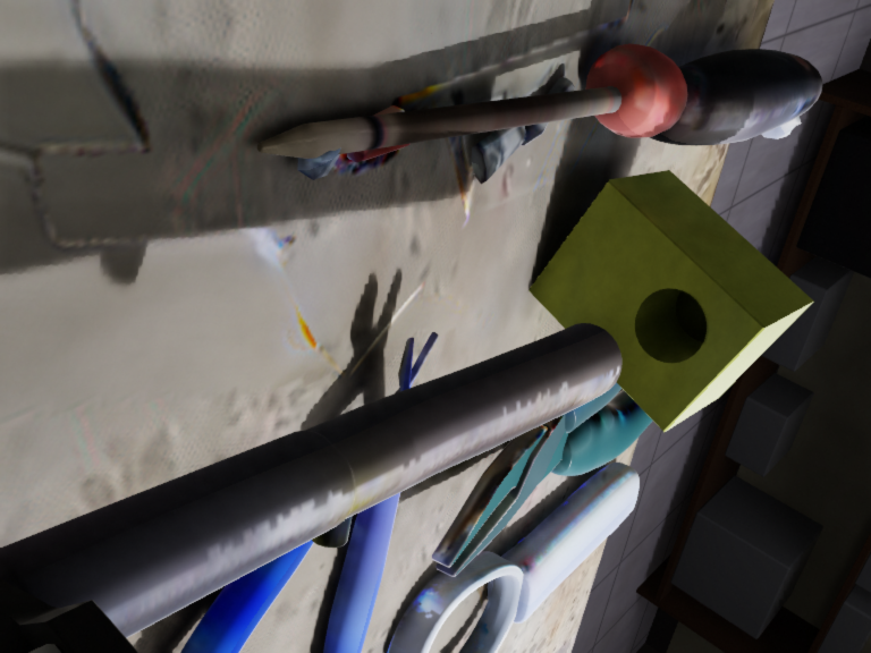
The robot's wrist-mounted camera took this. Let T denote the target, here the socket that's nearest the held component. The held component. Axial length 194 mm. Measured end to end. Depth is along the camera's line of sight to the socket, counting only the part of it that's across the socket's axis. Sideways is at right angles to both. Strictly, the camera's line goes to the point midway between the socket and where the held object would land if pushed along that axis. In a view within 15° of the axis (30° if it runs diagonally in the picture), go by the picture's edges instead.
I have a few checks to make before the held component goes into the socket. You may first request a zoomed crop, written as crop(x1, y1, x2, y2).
crop(380, 110, 860, 590)
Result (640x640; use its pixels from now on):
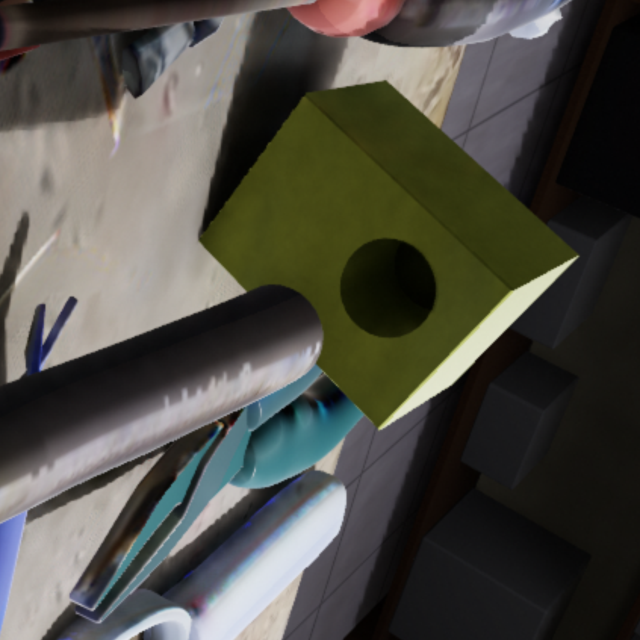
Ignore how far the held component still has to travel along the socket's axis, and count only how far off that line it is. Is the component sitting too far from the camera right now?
Yes
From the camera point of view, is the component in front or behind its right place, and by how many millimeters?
Behind, 4.7 mm
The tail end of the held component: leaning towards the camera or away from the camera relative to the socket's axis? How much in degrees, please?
1° away
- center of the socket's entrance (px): (386, 288)
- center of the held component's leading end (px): (278, 332)
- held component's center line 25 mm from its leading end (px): (198, 368)
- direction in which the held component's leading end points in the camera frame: [0.64, -0.21, 0.74]
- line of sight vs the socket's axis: 28°
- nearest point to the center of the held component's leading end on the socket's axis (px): (300, 326)
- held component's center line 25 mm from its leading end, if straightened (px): (199, 366)
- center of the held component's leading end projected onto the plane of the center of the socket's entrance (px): (365, 293)
